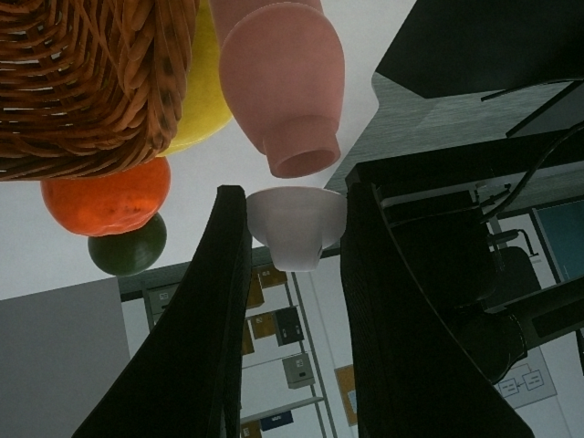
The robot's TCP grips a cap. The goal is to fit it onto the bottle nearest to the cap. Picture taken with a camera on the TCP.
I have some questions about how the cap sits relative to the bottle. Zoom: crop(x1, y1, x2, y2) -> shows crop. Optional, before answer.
crop(200, 90, 370, 260)
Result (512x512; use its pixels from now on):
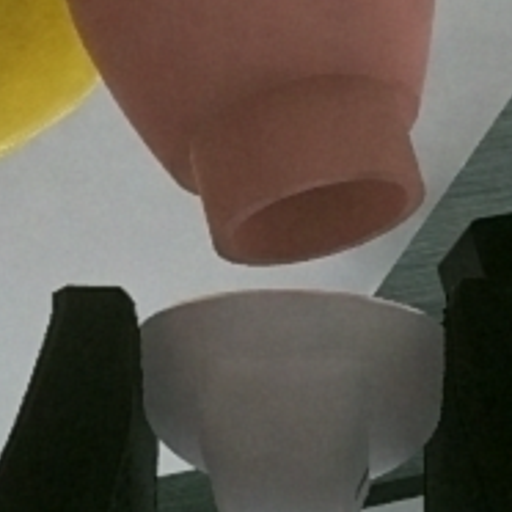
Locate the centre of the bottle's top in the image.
(320, 221)
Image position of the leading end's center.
(294, 330)
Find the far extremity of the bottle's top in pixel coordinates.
(328, 256)
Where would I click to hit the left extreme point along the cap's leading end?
(140, 331)
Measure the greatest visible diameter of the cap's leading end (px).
312
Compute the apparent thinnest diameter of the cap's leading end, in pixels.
82
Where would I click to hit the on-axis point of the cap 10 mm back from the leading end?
(291, 439)
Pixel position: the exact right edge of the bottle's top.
(427, 191)
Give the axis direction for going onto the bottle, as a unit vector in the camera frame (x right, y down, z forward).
[-0.25, -0.94, 0.25]
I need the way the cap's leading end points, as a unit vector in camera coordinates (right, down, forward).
[0.03, -0.97, 0.22]
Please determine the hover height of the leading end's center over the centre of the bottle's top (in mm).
6.6
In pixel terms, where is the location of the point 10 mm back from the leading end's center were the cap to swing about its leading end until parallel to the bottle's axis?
(322, 434)
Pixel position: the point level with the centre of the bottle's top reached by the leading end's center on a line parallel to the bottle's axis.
(276, 264)
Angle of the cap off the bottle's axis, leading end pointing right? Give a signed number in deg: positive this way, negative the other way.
16
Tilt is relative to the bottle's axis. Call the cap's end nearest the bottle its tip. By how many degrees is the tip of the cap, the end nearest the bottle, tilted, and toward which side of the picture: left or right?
16° to the right
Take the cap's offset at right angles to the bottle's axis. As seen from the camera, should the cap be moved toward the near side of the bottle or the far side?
near
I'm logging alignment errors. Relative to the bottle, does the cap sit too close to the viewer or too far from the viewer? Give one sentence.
It sits too far from the viewer.
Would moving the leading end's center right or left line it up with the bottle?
Right
